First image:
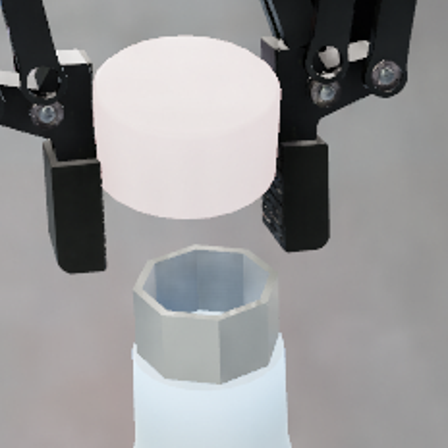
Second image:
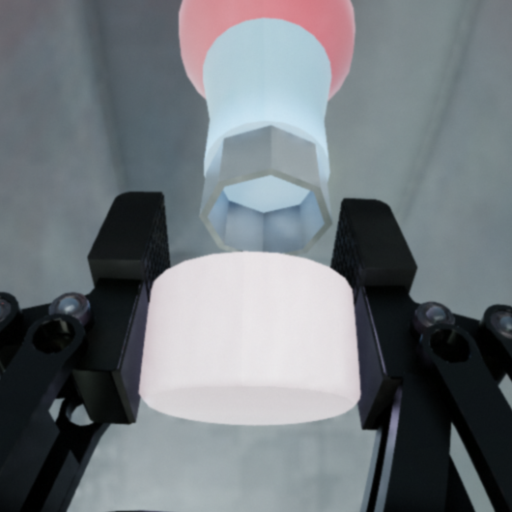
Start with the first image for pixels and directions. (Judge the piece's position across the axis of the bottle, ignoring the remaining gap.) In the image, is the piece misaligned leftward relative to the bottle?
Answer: Yes
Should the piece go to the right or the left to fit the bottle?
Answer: It should go to the right.
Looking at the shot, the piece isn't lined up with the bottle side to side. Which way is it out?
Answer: Left
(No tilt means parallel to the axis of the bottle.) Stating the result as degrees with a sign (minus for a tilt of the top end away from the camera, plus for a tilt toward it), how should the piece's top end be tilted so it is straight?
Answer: -9°
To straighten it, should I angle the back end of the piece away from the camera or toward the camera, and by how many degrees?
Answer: Away from the camera, 9 degrees
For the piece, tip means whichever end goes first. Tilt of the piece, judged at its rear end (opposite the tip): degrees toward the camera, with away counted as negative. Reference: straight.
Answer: 9°
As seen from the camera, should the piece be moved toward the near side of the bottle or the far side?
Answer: near
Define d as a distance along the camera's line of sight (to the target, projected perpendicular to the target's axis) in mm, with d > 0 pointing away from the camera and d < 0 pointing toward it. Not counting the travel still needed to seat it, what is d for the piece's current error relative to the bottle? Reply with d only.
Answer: 3.4
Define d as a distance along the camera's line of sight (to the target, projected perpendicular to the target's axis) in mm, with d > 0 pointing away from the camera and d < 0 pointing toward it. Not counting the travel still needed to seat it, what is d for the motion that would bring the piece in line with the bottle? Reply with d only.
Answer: -3.4
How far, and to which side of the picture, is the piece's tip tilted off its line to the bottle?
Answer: 3° to the left
